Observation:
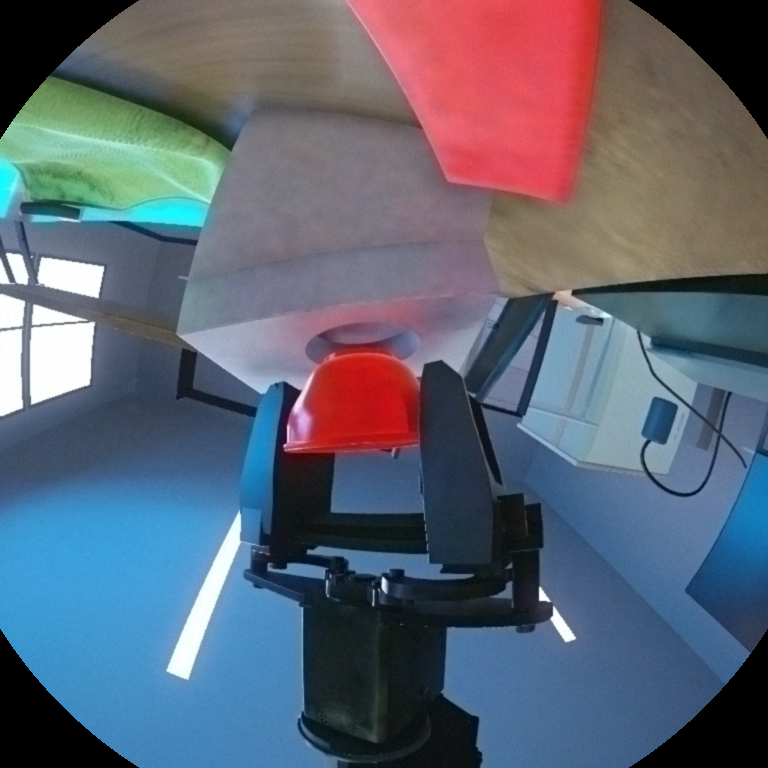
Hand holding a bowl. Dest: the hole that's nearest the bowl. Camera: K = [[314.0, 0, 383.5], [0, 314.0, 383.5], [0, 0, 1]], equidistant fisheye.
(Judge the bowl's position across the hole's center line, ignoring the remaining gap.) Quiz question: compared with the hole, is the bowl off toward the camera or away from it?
Toward it
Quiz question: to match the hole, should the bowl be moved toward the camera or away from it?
Away from it
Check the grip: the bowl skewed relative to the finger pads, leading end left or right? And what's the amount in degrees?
right, 1°
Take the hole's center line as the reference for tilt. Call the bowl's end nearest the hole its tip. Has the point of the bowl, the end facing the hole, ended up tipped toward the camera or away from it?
Toward the camera
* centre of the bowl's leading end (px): (359, 360)
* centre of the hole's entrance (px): (362, 349)
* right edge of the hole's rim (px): (419, 345)
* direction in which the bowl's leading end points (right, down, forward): [-0.08, -0.97, 0.24]
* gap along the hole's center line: 6.4 mm
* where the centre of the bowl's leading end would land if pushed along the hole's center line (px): (357, 341)
